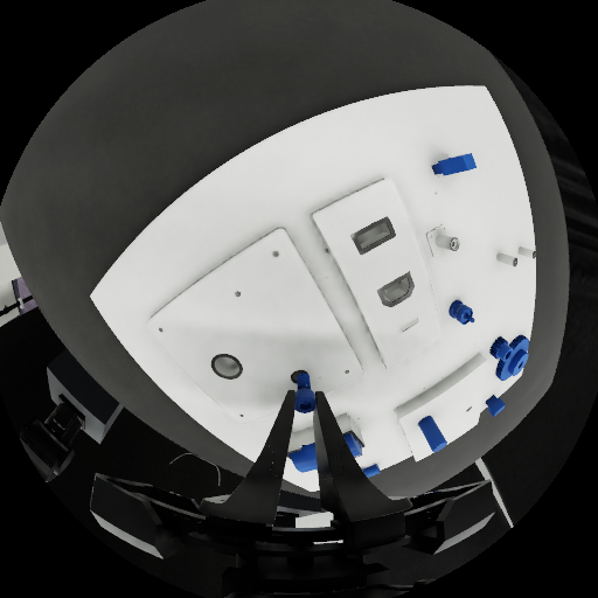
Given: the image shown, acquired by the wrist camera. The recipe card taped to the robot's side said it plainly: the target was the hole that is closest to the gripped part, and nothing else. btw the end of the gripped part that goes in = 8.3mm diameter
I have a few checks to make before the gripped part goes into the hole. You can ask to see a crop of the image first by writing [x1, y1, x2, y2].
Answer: [240, 310, 360, 430]
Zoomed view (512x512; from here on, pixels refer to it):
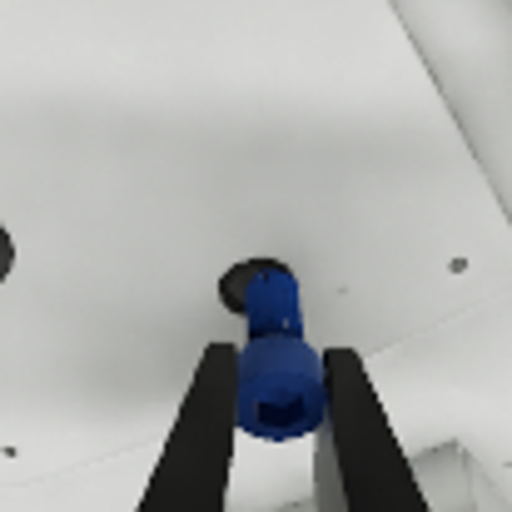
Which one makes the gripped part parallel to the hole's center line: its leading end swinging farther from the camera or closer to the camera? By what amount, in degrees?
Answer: Closer, 8°
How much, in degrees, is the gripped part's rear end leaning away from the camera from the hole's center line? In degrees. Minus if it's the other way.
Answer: -8
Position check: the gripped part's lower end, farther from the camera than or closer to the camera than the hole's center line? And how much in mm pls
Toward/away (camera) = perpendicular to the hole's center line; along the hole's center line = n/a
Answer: 0 mm
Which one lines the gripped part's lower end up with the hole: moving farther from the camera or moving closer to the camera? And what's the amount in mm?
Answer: 0 mm
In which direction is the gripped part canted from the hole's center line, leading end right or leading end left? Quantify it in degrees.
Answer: Right, 1°
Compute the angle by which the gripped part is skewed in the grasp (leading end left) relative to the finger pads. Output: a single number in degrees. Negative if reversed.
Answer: 0
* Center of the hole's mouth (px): (258, 289)
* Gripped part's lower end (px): (271, 289)
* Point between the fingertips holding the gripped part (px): (268, 356)
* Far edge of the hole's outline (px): (260, 309)
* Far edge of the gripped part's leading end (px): (273, 310)
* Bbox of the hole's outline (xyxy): [230, 268, 285, 309]
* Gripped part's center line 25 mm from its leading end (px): (280, 390)
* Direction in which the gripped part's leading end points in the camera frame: [-0.03, -0.23, 0.97]
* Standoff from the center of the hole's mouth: 1 mm
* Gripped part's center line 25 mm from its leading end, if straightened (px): (284, 407)
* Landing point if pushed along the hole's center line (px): (271, 285)
